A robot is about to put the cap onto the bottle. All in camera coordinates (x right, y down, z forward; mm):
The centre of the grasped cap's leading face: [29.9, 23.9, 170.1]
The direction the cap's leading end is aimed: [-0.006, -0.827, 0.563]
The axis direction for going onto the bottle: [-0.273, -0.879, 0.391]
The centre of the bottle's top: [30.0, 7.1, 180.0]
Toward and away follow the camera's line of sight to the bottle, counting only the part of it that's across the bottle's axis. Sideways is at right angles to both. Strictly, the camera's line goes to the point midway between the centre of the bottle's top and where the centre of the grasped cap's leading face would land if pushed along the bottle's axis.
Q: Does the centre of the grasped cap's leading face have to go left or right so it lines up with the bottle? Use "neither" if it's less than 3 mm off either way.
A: right

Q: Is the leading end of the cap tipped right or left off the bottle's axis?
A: right

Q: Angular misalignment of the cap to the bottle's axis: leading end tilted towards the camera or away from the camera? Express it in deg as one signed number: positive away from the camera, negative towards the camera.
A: 14

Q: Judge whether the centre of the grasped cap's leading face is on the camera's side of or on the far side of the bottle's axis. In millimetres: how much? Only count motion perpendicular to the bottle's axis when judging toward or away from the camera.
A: 4 mm to the camera's side
